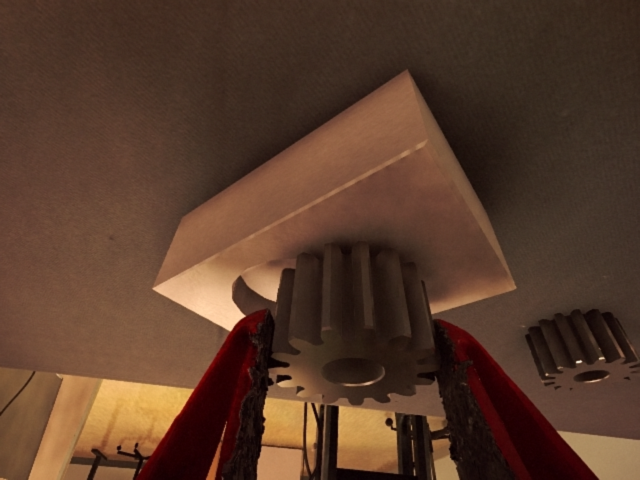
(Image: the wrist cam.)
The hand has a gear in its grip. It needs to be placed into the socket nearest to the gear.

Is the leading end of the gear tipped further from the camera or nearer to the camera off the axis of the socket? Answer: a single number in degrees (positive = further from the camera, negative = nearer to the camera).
3
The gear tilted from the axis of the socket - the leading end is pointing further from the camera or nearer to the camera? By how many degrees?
further, 3°
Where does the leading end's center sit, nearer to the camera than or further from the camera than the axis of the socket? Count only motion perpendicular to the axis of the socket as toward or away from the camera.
nearer
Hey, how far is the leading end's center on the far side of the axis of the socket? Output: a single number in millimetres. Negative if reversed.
-11.0
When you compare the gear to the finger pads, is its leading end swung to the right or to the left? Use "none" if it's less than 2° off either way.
none
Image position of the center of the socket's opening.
(299, 301)
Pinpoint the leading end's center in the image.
(350, 290)
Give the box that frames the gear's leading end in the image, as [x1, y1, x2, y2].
[278, 239, 424, 327]
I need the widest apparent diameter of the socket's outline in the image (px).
137 px
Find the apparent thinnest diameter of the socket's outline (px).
74 px
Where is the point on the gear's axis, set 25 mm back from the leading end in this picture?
(352, 372)
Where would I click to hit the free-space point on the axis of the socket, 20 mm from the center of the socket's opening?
(294, 361)
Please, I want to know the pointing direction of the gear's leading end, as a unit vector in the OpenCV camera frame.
[0.04, -0.71, 0.71]
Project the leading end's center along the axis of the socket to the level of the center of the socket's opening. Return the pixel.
(350, 283)
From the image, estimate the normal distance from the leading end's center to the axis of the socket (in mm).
18.9 mm
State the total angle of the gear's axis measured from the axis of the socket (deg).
3°
